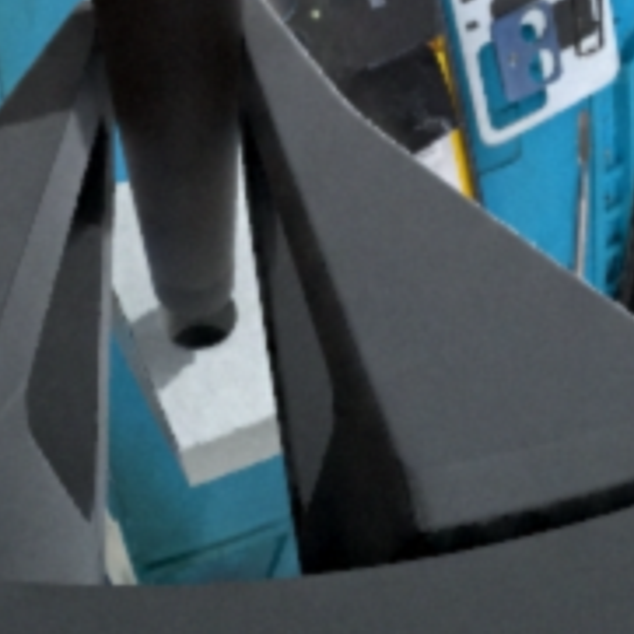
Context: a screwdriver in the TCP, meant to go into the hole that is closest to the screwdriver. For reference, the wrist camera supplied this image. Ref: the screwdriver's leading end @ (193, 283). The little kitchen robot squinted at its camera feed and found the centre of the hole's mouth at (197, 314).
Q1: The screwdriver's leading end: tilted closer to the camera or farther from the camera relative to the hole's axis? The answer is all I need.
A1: farther

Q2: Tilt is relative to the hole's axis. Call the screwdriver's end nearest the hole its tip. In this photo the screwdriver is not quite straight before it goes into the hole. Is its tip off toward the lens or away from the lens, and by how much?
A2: Away from the lens, 4.2°

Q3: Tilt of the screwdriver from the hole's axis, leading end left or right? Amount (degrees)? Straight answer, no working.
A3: left, 0.3°

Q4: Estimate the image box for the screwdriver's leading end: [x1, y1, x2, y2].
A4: [152, 247, 234, 320]

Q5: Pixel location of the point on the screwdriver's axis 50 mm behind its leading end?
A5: (183, 176)

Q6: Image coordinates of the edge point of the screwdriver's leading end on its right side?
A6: (234, 278)

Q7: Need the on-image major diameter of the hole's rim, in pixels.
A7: 80 px

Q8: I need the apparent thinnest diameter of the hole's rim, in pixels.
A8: 69 px

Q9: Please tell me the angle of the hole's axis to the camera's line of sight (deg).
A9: 21.9°

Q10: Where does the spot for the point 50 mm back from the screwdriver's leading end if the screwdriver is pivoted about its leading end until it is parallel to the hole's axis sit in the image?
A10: (179, 157)

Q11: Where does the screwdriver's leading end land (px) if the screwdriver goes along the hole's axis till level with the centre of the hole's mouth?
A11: (197, 316)
